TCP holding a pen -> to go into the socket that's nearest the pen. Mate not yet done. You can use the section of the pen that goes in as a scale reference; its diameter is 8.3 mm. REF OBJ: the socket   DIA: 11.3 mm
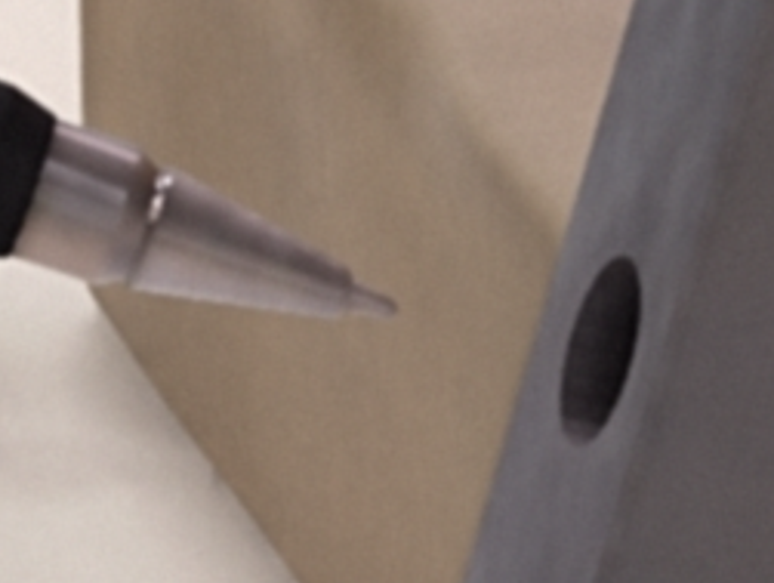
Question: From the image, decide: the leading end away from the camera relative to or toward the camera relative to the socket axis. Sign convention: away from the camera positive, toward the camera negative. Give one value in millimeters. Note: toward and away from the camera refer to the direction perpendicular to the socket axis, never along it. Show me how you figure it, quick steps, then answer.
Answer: Leading end at [396, 311], socket at [600, 351]
Gap along the axis ≈ 10.0 mm
Pushed straight in, it lands at [554, 352]
Its miss has a component of 44.2 px away from the camera
Scale that way ≈ 5.81 px/mm
Offset = 44.2 / 5.81 = 7.6 mm
Final answer: +7.6
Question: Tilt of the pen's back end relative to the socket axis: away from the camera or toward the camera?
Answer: away
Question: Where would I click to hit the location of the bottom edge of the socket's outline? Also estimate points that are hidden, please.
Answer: [575, 447]
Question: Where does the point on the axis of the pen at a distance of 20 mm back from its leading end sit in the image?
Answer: [67, 198]
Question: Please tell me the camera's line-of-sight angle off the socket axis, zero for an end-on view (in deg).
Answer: 70°
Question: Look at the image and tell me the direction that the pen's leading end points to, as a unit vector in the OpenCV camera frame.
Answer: [0.94, 0.32, 0.15]
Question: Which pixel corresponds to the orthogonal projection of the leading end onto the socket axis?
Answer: [439, 309]
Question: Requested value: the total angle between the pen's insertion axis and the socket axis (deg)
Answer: 13°
